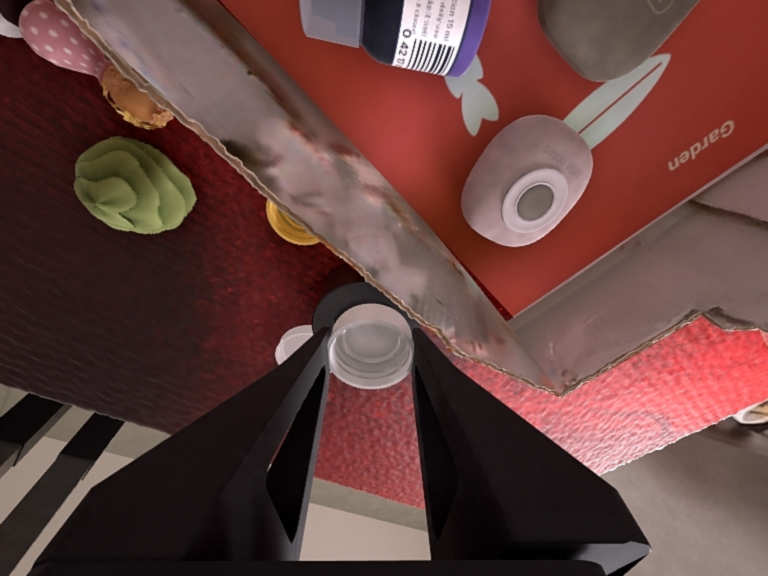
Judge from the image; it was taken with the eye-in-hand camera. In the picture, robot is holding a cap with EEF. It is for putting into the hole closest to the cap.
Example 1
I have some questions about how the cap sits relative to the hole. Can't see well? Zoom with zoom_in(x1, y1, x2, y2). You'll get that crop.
zoom_in(240, 170, 520, 450)
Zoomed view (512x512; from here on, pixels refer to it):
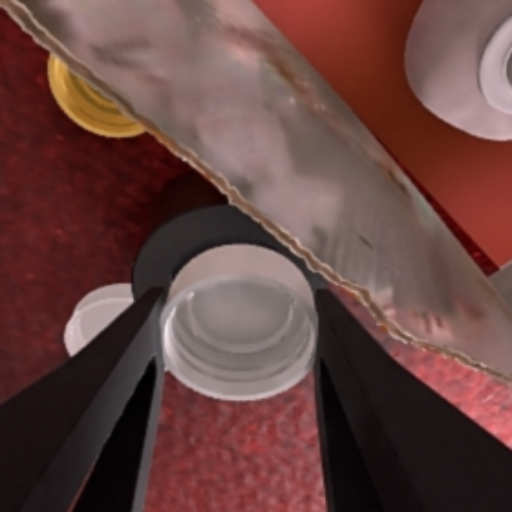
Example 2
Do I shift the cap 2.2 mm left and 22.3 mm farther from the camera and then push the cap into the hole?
No. Tilt the cap's tail end 4° right and 5° farther from the camera, pivoting on its leading end. Then make that move, and push it straight in.
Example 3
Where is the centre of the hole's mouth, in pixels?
(232, 287)
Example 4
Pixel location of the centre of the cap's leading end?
(241, 302)
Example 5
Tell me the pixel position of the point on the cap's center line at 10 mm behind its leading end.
(239, 330)
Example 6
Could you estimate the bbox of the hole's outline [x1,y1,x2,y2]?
[169, 236, 293, 332]
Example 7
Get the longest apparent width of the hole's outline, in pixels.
124
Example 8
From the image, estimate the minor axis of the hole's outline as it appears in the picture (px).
95
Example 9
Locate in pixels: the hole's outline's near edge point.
(228, 236)
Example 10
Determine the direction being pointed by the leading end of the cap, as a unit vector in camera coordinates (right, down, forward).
[-0.01, -0.46, 0.89]
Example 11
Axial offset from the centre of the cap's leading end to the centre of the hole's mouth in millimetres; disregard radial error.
31.7 mm
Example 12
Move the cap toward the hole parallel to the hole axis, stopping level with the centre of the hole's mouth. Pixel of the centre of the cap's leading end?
(235, 227)
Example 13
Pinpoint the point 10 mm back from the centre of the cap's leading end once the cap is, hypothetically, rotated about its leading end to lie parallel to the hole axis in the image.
(243, 333)
